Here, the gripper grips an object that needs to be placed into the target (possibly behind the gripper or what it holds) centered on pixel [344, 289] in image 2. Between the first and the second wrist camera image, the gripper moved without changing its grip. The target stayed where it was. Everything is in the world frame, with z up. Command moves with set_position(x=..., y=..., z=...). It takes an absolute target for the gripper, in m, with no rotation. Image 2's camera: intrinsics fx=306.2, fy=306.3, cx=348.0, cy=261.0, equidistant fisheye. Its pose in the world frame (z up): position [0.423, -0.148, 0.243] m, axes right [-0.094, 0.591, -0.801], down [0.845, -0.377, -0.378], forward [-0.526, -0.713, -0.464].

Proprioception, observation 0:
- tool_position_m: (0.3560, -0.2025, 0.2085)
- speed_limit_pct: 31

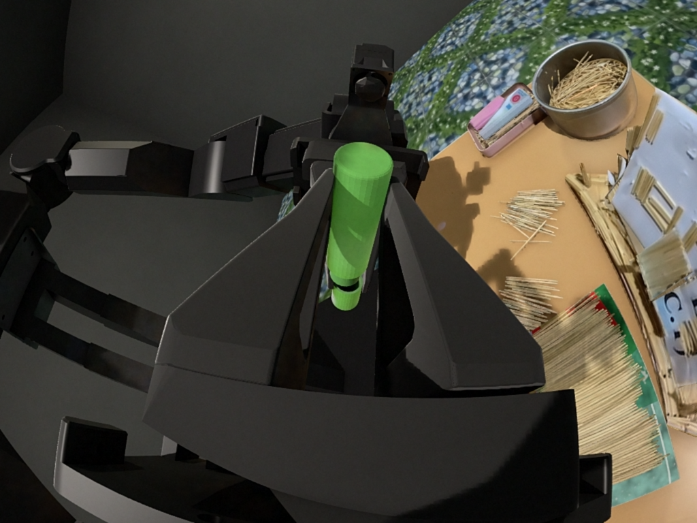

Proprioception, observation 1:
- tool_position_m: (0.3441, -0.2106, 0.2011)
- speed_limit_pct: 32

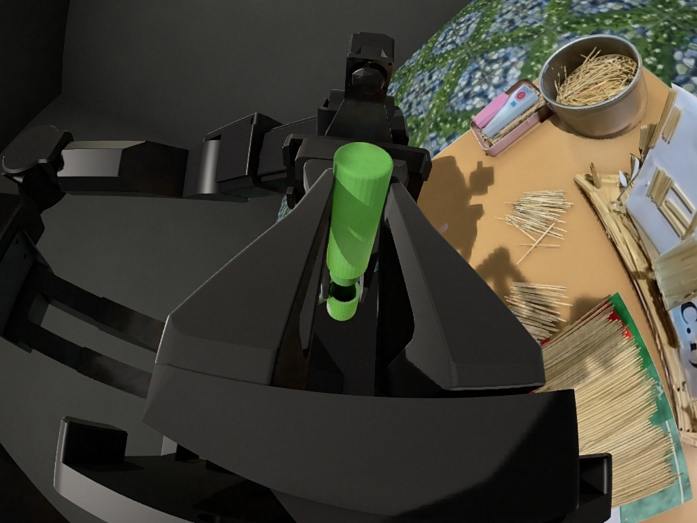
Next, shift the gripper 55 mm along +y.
set_position(x=0.3441, y=-0.1556, z=0.2011)
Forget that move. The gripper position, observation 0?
(0.3560, -0.2025, 0.2085)
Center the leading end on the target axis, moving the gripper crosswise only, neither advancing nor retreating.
set_position(x=0.3370, y=-0.2104, z=0.2001)
